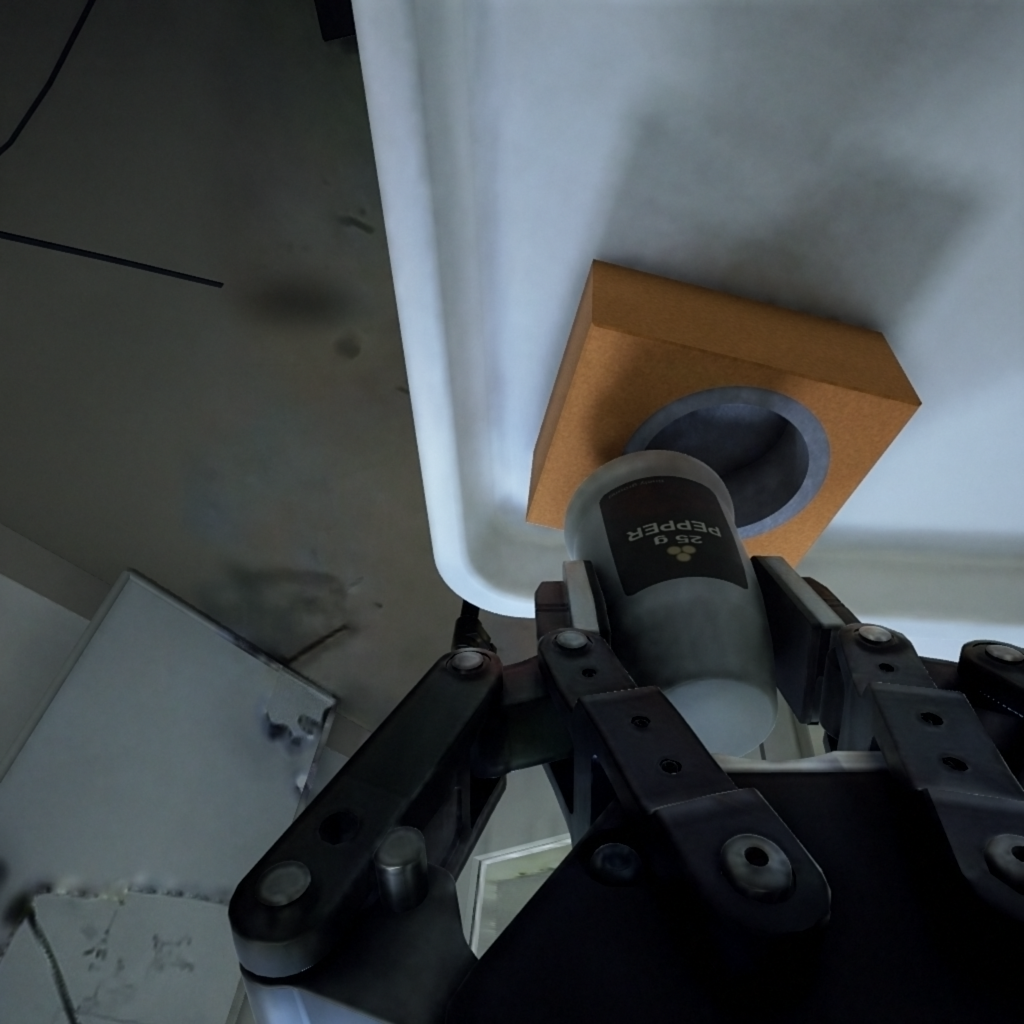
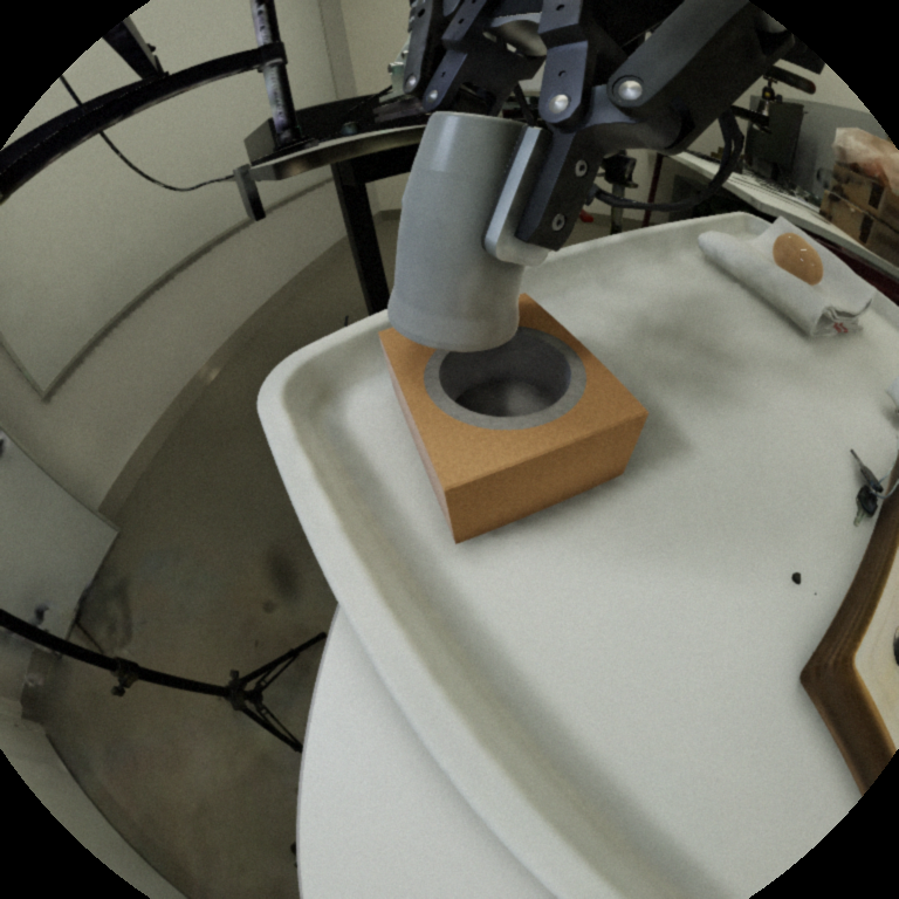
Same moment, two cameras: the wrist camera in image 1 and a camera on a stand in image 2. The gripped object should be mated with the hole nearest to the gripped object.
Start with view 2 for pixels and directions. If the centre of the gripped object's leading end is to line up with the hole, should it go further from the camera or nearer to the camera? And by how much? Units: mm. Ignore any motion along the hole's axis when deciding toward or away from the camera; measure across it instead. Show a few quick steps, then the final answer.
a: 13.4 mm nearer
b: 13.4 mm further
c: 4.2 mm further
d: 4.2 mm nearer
View 2: leading end at (453, 316), hole at (505, 368)
View 1: leading end at (646, 522), hole at (721, 472)
Let g be the gap along the axis, d the offset away from view 2's camera, and s the offset to the right in view 2
s ≈ -17.4 mm
In view 2 it looks 19.3 mm out along the axis: 0.77 g + 0.63 d + 0.05 s = 19.3
In view 1 it looks 9.8 mm out along the axis: 0.66 g - 0.6 d - 0.45 s = 9.8
Solving: g = 15.2 mm, d = 13.4 mm
Answer: a
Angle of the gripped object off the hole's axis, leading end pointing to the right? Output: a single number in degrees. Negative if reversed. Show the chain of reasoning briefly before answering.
Leading end at (453, 316)
50 mm back along its center line: (471, 178)
If it were straight, that would be at (436, 178)
The difference has a component of 35.2 px to the right
At about 3.42 px/mm, that's 35.2 / 3.42 = 10.3 mm
Its rear end leans asin(10.3 / 50) = 12° that way, so its leading end points to the left
Answer: -12
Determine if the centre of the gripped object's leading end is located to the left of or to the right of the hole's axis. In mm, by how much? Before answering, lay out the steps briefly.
Leading end at (453, 316), hole at (505, 368)
Gap along the axis ≈ 15.1 mm
Pushed straight in, it lands at (456, 349)
Its miss has a component of 47.0 px to the left
Scale that way ≈ 2.71 px/mm
Offset = 47.0 / 2.71 = 17.3 mm
Answer: 17.3 mm left
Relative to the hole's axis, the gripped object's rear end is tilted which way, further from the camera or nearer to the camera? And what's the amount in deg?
1° further
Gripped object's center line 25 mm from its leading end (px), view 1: (663, 578)
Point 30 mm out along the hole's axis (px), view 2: (504, 294)
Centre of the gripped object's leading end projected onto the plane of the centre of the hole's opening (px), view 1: (644, 486)
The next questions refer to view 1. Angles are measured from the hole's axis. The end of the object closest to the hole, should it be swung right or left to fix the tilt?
It should be swung right.
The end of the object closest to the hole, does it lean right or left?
It leans left.
